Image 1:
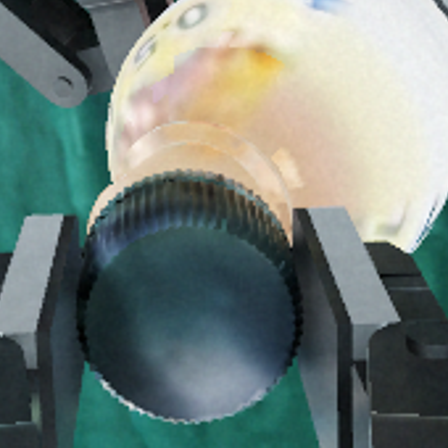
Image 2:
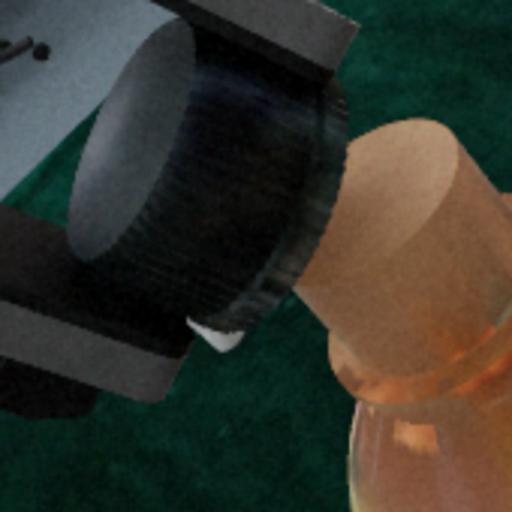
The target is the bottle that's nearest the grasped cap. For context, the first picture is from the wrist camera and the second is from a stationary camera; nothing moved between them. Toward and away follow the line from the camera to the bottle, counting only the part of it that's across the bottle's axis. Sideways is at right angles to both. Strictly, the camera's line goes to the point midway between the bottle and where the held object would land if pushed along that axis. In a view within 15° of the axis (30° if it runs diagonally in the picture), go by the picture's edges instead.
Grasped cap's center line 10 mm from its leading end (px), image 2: (186,162)
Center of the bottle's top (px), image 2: (360,198)
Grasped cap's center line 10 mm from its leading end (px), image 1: (188,301)
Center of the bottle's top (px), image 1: (160,251)
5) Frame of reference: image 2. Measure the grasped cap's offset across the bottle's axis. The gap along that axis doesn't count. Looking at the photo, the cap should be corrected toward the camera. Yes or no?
No
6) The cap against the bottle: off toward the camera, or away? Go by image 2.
toward the camera
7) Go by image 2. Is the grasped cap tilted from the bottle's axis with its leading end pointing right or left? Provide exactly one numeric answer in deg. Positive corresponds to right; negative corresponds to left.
23
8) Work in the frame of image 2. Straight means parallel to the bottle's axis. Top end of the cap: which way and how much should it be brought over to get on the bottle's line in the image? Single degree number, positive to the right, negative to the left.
23°
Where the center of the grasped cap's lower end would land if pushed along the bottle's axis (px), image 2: (314,251)
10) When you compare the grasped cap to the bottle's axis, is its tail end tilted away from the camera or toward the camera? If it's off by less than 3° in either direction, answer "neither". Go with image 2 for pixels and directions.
neither
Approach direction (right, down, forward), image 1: [0.42, -0.21, 0.88]
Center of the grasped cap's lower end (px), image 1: (186,269)
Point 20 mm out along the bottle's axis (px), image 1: (102,308)
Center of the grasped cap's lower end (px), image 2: (267,196)
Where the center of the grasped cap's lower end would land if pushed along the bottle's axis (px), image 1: (208,246)
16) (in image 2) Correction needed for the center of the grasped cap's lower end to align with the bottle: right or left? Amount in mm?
7.7 mm right
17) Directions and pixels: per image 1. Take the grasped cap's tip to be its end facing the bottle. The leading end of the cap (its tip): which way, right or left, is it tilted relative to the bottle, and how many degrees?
Left, 17°
